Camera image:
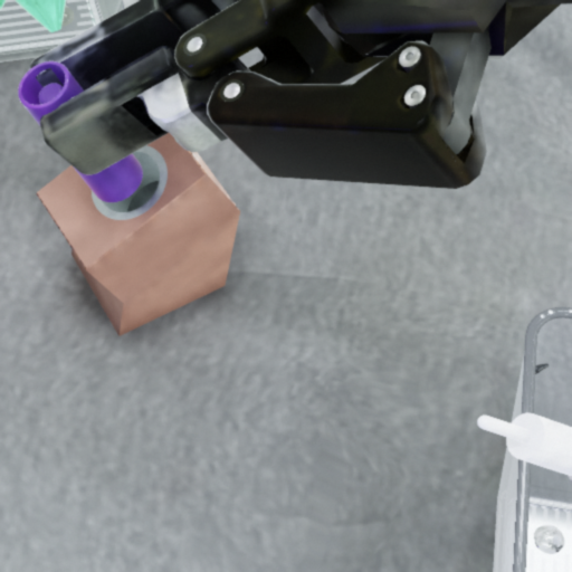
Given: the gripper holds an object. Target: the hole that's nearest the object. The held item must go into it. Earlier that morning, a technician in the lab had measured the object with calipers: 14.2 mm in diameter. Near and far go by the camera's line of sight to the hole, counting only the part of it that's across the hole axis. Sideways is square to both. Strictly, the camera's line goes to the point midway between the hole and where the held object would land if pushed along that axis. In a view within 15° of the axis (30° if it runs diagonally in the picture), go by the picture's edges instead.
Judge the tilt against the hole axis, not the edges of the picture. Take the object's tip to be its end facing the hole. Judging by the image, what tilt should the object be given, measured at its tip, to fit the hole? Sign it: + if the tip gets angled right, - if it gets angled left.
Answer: 4°
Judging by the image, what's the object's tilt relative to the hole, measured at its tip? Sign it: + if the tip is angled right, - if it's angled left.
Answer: -4°
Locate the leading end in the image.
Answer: [118, 179]
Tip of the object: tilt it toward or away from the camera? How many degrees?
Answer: Away, 3°
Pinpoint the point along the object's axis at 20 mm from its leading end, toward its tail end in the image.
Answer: [86, 138]
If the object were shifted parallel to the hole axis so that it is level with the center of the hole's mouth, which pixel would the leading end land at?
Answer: [127, 188]
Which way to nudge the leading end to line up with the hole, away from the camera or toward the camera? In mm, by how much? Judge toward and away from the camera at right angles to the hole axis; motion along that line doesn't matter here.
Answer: 1.0 mm away
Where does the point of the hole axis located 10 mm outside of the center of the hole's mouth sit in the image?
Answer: [112, 165]
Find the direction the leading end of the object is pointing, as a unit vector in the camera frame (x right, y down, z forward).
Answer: [0.34, 0.47, 0.81]
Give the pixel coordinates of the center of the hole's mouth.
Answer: [129, 181]
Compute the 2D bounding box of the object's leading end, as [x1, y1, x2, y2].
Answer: [93, 156, 143, 203]
